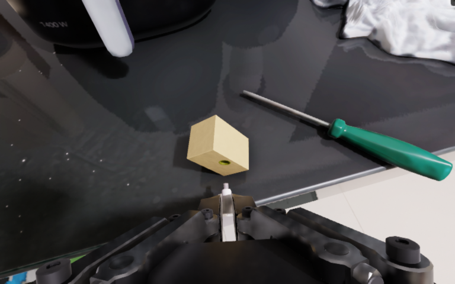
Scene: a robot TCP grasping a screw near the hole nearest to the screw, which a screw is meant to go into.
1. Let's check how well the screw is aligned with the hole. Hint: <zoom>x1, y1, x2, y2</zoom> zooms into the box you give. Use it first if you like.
<zoom>180, 140, 280, 240</zoom>
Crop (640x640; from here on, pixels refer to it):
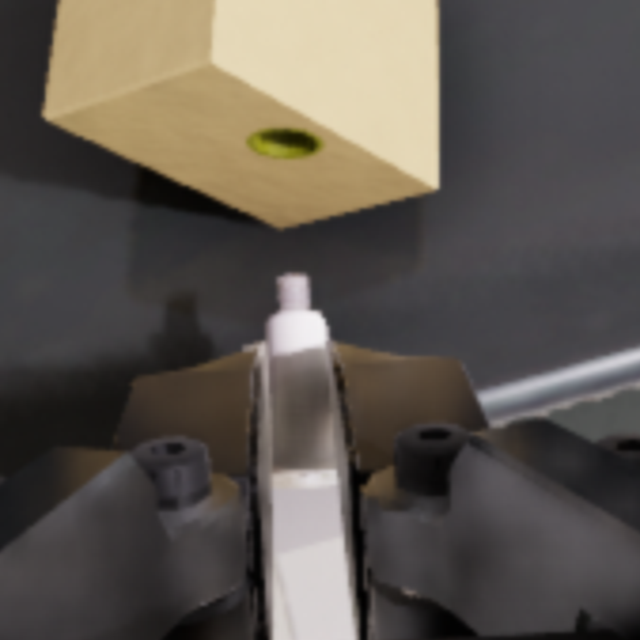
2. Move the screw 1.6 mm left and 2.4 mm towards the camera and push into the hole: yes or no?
No. Swing the screw's back end 5 deg left, pivoting on its leading end. Then make that move, and push it straight in.
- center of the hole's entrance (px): [285, 143]
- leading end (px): [292, 276]
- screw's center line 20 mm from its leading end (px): [302, 448]
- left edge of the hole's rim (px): [252, 142]
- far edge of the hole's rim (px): [284, 156]
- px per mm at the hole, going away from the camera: 3.2
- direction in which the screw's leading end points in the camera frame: [-0.06, -0.87, 0.49]
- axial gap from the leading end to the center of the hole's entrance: 16.3 mm
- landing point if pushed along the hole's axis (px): [297, 151]
